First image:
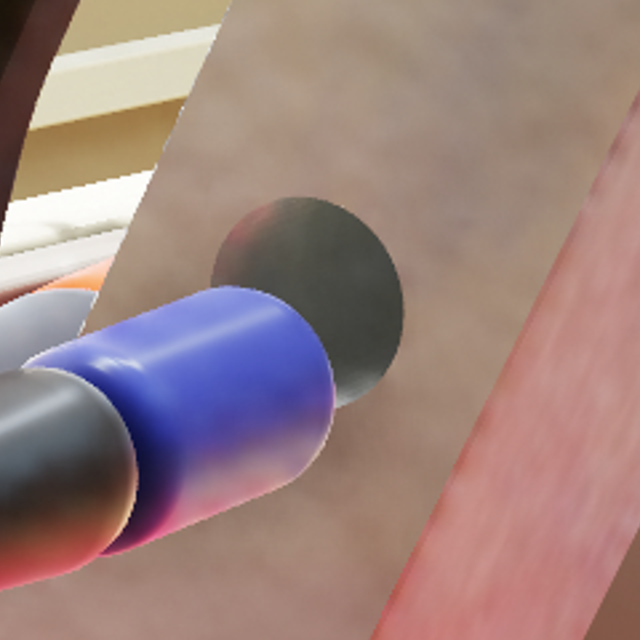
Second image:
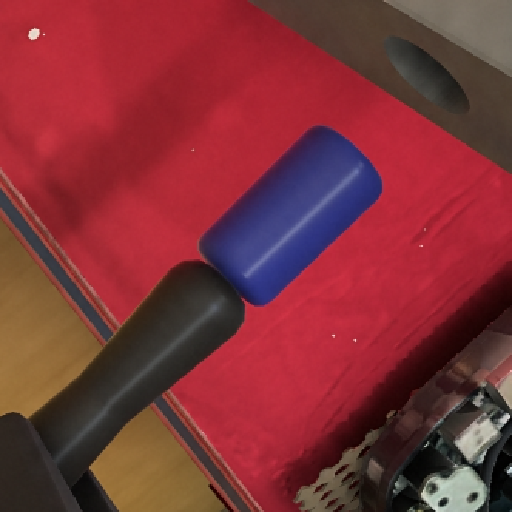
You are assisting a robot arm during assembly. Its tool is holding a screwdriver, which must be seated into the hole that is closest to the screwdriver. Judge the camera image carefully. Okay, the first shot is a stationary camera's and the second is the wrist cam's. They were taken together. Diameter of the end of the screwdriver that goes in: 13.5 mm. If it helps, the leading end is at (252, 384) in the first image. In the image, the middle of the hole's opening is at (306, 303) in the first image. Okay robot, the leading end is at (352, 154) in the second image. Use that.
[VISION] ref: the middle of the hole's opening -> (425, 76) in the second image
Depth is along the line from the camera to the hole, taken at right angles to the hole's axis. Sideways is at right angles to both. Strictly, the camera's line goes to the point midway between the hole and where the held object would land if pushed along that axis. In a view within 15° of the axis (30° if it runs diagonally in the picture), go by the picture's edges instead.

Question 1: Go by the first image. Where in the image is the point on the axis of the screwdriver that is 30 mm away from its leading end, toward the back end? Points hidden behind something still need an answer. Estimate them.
(19, 478)
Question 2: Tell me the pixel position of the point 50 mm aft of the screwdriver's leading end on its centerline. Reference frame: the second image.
(91, 413)
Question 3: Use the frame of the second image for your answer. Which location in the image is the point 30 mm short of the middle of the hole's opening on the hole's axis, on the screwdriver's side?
(261, 245)
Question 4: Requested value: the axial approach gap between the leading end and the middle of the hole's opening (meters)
0.0126 m
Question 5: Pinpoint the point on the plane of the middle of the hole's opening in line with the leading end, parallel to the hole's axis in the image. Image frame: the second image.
(420, 83)
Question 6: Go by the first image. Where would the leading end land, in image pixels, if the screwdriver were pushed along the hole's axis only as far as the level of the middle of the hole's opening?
(338, 349)
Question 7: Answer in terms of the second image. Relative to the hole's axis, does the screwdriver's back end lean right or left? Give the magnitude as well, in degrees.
Left, 1°
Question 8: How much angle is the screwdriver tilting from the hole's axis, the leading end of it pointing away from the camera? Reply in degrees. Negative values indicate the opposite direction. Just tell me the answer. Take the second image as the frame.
0
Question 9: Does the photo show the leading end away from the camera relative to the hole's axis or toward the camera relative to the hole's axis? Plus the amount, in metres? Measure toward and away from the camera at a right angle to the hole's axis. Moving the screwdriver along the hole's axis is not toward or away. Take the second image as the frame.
Away, 0.0038 m
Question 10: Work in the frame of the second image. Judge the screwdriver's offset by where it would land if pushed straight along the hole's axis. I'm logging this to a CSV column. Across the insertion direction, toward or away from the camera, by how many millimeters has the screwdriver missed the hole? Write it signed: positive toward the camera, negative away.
-3.8
